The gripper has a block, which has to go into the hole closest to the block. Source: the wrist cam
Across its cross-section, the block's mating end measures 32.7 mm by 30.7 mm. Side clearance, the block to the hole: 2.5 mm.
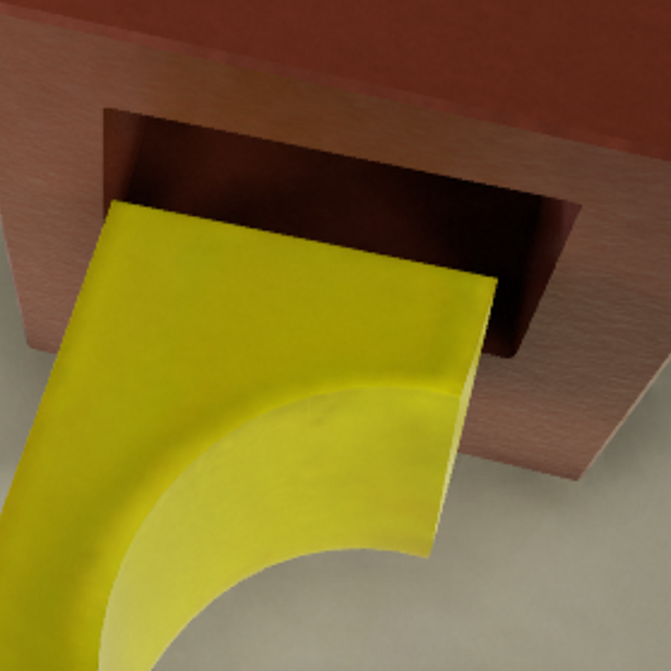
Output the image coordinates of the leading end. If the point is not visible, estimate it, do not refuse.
(291, 320)
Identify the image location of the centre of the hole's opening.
(319, 238)
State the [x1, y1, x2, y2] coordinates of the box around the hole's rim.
[88, 94, 590, 360]
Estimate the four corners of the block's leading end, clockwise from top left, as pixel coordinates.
(107, 169), (506, 274), (455, 454), (114, 358)
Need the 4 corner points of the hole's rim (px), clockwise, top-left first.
(88, 94), (590, 207), (512, 360), (104, 263)
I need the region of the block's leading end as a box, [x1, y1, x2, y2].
[107, 169, 506, 454]
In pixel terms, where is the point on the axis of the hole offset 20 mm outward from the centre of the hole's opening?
(263, 489)
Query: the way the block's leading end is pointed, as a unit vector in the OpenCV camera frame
[0.30, -0.78, 0.55]
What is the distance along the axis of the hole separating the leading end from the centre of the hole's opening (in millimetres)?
3.9
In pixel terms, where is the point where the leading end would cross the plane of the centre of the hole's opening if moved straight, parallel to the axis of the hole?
(301, 275)
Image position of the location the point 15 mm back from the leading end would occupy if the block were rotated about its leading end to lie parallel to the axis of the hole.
(250, 501)
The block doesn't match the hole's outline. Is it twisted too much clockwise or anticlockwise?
anticlockwise
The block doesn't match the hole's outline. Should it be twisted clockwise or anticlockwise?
clockwise
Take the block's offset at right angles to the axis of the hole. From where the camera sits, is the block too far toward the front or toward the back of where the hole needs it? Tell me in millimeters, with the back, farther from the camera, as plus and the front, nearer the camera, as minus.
+9.8 mm
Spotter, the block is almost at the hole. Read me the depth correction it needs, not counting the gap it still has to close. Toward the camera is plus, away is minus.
+9.8 mm
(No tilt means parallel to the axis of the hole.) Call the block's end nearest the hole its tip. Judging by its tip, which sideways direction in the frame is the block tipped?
Right
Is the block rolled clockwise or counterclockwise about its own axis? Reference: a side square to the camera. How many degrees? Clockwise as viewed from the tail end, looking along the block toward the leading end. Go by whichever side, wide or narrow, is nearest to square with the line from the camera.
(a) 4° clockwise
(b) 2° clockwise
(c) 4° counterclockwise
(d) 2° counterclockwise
c
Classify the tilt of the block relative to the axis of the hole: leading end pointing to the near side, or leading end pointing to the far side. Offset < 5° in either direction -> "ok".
far side
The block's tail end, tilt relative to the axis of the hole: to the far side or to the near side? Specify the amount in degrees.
9° to the near side
